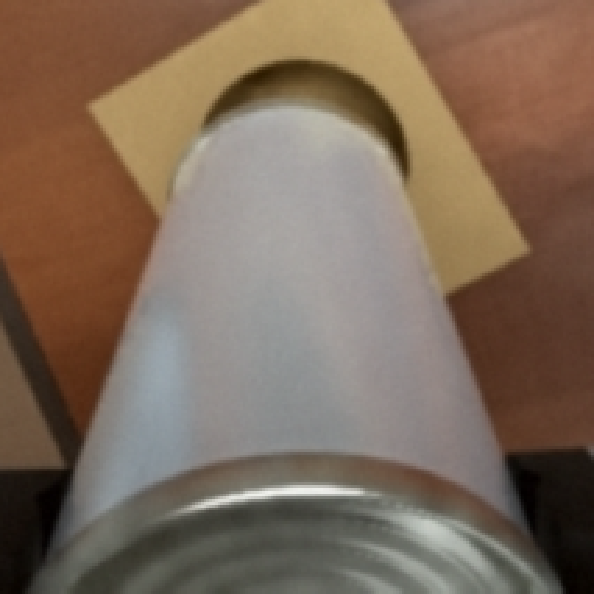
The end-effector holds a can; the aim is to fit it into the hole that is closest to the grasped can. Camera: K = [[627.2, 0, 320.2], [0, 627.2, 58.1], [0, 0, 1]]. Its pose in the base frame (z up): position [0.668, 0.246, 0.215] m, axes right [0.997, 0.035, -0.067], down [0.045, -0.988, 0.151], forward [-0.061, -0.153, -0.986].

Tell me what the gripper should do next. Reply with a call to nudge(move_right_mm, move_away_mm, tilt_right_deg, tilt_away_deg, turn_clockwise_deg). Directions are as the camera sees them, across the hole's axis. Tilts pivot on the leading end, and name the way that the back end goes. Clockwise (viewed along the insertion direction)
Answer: nudge(-0.1, 0.1, -9, -6, 0)
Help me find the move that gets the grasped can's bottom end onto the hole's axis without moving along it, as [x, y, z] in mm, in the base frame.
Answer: [-0.1, -0.1, 0.0]
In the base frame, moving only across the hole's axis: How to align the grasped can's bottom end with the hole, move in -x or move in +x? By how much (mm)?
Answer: 0 mm
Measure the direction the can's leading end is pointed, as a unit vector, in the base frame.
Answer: [-0.13, 0.14, -0.98]
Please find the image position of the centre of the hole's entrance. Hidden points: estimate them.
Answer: (301, 165)
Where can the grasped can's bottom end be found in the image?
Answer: (289, 206)
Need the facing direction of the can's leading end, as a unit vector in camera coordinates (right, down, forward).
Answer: [-0.05, -0.30, 0.95]
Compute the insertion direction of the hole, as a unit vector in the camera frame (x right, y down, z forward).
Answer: [0.07, -0.15, 0.99]
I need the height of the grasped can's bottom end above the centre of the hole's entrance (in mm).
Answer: 30
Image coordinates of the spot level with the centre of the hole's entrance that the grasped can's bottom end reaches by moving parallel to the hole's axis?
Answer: (301, 165)
